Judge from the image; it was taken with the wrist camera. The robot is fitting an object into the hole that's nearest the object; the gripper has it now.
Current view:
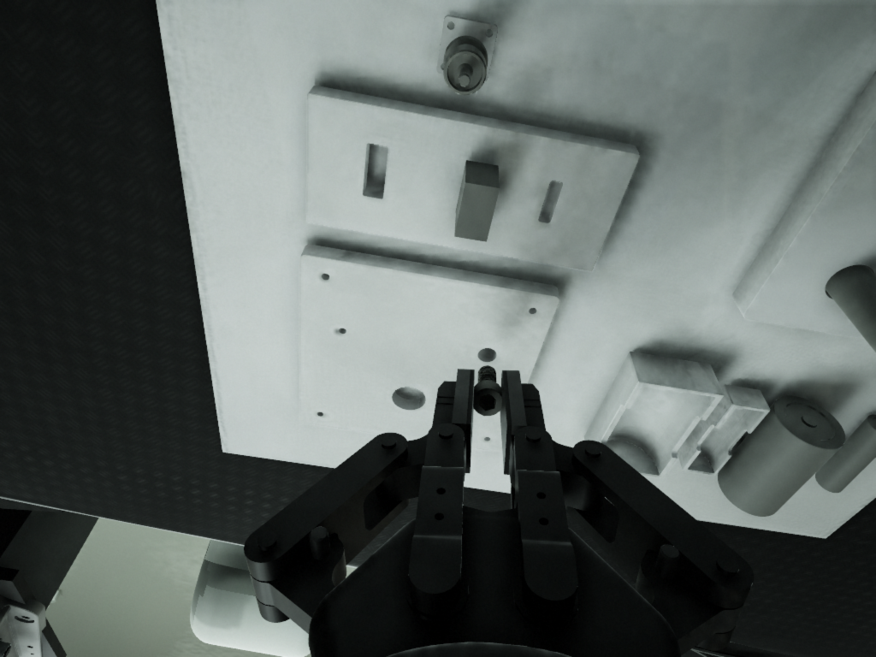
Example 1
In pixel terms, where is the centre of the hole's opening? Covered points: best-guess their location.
(487, 355)
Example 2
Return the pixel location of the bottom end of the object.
(486, 373)
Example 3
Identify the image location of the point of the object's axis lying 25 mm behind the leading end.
(487, 399)
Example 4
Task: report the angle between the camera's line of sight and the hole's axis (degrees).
43°
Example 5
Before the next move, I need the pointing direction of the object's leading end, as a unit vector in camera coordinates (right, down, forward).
[0.07, -0.33, 0.94]
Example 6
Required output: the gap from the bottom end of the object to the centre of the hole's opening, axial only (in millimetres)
16.7 mm
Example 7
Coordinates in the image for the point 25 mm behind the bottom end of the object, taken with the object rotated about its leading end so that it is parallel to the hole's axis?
(487, 417)
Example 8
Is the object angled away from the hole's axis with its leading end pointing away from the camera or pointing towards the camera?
Away
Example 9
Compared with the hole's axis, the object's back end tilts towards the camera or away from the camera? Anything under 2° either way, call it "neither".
Towards
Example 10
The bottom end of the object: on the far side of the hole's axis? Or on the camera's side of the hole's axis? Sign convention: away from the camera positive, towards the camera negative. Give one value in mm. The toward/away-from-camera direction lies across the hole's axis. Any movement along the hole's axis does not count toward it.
-4.8
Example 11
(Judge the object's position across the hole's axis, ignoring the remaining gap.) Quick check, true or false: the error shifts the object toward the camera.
True
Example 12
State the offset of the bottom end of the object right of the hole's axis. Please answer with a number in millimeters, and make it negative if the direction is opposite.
-0.3
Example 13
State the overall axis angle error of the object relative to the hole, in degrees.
21°
